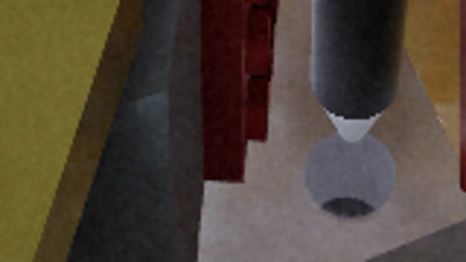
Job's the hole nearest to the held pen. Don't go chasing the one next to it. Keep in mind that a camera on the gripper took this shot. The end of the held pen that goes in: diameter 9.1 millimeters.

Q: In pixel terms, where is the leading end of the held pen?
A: (351, 136)
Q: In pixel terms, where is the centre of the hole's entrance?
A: (350, 173)
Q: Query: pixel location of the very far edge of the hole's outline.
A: (353, 129)
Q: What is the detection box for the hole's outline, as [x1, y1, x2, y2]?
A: [304, 130, 396, 217]
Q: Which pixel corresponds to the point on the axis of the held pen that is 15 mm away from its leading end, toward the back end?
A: (355, 73)
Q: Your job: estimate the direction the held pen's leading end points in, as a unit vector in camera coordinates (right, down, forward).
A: [-0.04, 0.58, 0.81]
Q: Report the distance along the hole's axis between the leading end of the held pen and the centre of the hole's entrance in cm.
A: 0.11 cm
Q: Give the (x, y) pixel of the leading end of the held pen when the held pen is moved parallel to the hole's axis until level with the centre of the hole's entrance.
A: (351, 140)
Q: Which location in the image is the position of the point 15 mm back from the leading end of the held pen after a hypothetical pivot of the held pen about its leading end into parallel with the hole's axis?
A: (355, 81)
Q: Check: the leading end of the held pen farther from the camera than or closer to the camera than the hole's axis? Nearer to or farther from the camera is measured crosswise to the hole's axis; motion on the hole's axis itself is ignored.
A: Farther
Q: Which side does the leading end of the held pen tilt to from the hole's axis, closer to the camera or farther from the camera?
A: Closer
